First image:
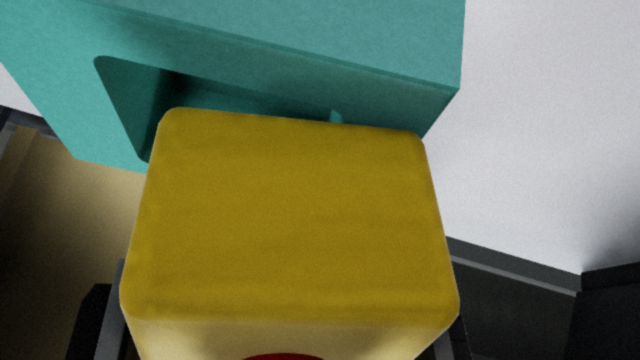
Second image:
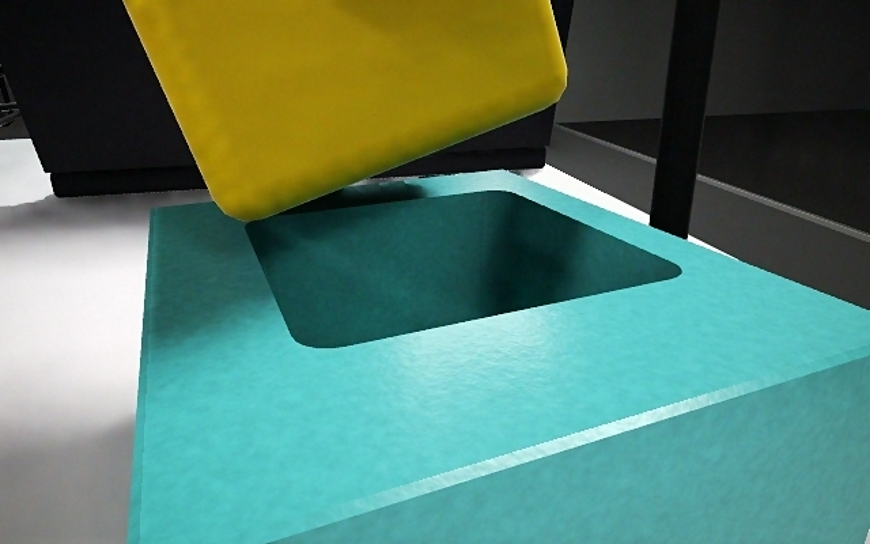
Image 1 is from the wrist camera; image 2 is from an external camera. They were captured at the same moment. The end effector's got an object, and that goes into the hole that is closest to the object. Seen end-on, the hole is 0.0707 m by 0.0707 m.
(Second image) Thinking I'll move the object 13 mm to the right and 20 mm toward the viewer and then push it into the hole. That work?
Not yet. Swing the object's back end 17° to the right and 4° toward the viewer, pivoting on its leading end. Then make that move, and push it straight in.
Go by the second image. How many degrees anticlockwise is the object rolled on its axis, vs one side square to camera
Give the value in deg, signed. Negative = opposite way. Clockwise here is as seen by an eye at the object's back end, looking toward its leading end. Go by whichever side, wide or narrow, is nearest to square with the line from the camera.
14
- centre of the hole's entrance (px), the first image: (224, 142)
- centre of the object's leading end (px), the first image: (284, 188)
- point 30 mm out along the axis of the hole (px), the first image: (199, 225)
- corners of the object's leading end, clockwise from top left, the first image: (170, 101), (417, 127), (358, 245), (182, 234)
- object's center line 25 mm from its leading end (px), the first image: (283, 259)
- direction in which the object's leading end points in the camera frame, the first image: [-0.04, -0.79, 0.61]
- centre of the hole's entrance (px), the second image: (437, 243)
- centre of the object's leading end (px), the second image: (373, 159)
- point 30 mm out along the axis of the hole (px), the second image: (434, 92)
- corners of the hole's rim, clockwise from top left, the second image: (241, 220), (504, 188), (698, 273), (299, 356)
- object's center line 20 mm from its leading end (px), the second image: (341, 71)
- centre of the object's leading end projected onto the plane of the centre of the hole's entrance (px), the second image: (376, 218)
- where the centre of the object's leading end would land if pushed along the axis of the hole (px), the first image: (292, 149)
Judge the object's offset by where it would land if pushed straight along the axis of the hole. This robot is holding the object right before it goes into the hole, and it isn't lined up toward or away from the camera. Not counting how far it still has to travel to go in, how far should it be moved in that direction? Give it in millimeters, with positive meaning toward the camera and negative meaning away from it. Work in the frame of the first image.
-8 mm
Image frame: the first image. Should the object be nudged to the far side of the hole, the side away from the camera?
Yes
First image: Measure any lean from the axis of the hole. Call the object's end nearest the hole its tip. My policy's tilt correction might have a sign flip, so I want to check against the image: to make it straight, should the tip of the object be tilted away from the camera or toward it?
The tip should be tilted toward the camera.
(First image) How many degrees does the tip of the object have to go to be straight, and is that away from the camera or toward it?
16°, toward the camera
